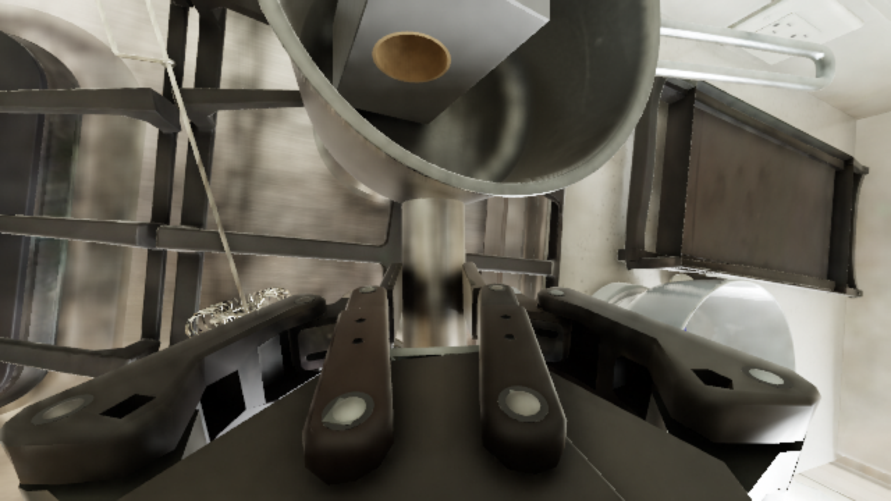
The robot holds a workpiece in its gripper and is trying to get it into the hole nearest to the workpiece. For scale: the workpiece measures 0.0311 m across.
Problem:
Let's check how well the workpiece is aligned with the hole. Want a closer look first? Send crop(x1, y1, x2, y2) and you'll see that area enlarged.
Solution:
crop(180, 10, 640, 470)
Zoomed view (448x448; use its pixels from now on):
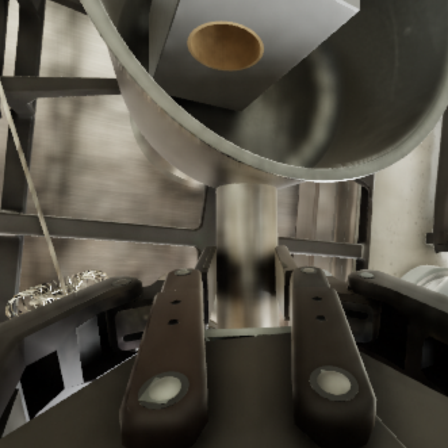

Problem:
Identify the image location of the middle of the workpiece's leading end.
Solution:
[246, 189]

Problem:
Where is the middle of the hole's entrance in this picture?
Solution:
[226, 49]

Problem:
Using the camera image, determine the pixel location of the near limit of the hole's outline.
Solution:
[224, 23]

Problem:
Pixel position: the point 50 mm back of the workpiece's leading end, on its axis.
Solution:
[247, 287]

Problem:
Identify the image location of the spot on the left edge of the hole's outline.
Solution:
[191, 47]

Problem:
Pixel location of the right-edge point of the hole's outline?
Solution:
[260, 51]

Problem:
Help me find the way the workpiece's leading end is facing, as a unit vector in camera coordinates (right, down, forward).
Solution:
[-0.01, -1.00, 0.04]

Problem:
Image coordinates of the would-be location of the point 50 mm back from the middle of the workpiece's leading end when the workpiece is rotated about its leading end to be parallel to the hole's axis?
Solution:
[246, 286]

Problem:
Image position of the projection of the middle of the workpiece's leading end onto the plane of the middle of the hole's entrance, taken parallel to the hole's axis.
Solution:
[246, 61]

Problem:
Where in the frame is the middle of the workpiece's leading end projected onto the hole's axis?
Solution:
[226, 186]

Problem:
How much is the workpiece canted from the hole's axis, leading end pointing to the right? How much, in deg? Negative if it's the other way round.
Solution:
-1

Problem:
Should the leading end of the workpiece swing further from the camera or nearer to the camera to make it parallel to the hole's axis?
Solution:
Nearer

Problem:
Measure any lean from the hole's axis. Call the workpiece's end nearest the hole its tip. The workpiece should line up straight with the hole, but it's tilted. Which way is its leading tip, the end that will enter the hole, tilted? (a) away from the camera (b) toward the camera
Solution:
a

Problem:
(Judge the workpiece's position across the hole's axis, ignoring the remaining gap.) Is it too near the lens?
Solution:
No

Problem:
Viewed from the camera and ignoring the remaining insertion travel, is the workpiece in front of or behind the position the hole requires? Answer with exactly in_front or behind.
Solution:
behind
